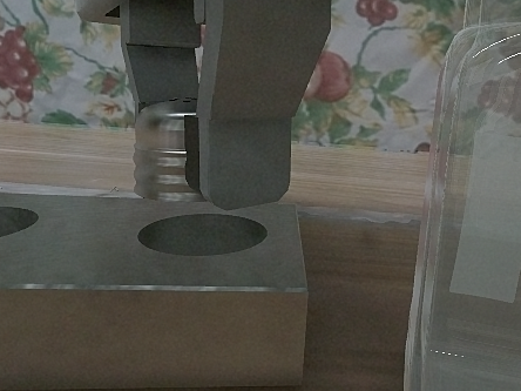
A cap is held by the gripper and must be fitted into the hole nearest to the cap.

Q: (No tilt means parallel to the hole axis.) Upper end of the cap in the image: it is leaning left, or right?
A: left
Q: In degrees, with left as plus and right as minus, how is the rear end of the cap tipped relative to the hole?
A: +4°
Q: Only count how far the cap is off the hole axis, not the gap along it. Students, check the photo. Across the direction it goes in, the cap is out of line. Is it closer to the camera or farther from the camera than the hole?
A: Closer
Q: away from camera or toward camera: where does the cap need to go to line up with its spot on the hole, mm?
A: away from camera, 4.0 mm
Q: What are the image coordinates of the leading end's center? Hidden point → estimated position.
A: (203, 184)
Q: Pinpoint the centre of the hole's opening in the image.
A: (205, 231)
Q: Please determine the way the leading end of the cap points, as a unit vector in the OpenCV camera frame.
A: [-0.02, 0.99, 0.10]
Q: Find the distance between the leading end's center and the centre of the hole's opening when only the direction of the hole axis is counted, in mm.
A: 14.1 mm
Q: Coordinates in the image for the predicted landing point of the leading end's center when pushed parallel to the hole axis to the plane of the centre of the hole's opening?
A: (200, 237)
